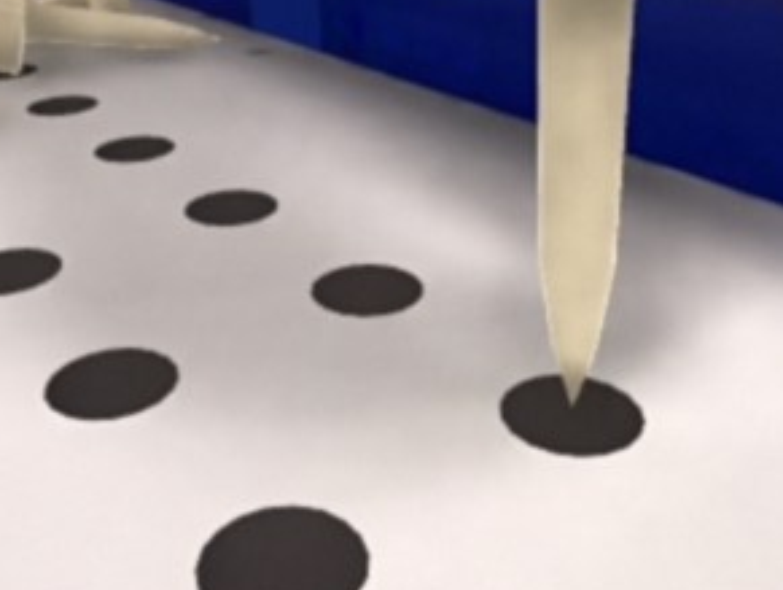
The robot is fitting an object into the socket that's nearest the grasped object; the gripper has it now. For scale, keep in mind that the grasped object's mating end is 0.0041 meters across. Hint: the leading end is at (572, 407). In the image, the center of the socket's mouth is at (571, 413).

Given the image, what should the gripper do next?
It's lined up and straight, so push it straight in.
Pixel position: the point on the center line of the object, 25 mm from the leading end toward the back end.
(583, 70)
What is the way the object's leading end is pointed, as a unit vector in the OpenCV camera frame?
[0.02, 0.97, 0.22]
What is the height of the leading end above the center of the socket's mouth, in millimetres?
0.4 mm
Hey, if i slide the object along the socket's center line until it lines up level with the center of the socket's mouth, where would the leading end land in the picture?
(572, 412)
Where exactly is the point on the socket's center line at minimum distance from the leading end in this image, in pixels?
(571, 407)
